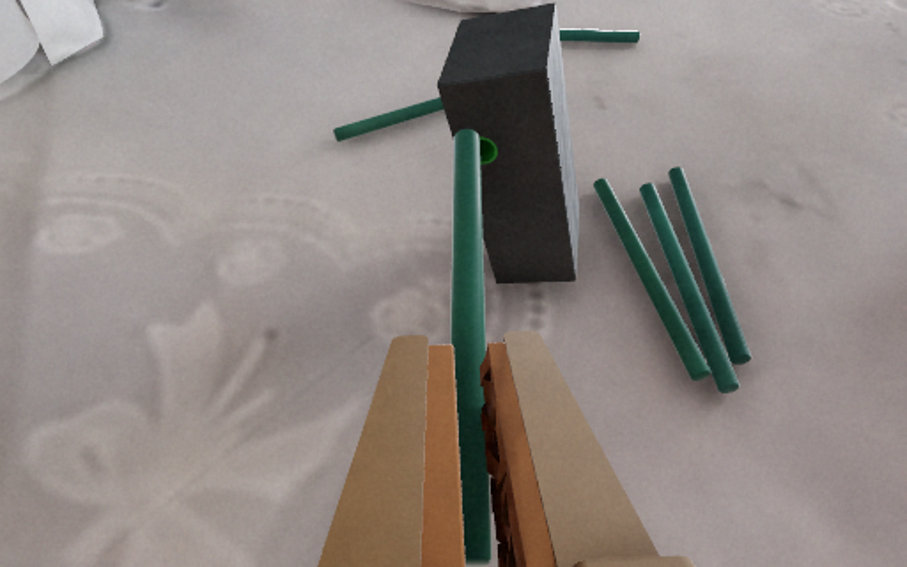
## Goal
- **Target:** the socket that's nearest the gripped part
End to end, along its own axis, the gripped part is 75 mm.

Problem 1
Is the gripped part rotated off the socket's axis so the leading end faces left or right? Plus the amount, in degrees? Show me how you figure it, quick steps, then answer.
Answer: Leading end at [466, 138]
50 mm back along its center line: [468, 363]
If it were straight, that would be at [408, 354]
The difference has a component of 60.5 px right
At about 7.25 px/mm, that's 60.5 / 7.25 = 8.3 mm
Its rear end leans asin(8.3 / 50) = 10° that way, so its leading end points left
Final answer: Left, 10 degrees
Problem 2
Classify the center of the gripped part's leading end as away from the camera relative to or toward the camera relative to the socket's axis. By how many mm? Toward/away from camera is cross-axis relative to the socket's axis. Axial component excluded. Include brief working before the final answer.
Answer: Leading end at [466, 138], socket at [481, 150]
Gap along the axis ≈ 13.3 mm
Pushed straight in, it lands at [476, 100]
Its miss has a component of 47.3 px toward the camera
Scale that way ≈ 3.89 px/mm
Offset = 47.3 / 3.89 = 12.2 mm
Final answer: Toward, 12.2 mm
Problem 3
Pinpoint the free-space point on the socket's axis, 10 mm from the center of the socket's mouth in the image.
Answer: [475, 179]
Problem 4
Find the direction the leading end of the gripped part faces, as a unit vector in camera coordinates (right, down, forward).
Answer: [0.01, -0.79, 0.62]
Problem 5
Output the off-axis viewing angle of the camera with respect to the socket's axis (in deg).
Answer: 37 degrees
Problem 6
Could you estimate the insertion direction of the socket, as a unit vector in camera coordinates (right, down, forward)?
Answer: [0.18, -0.76, 0.63]
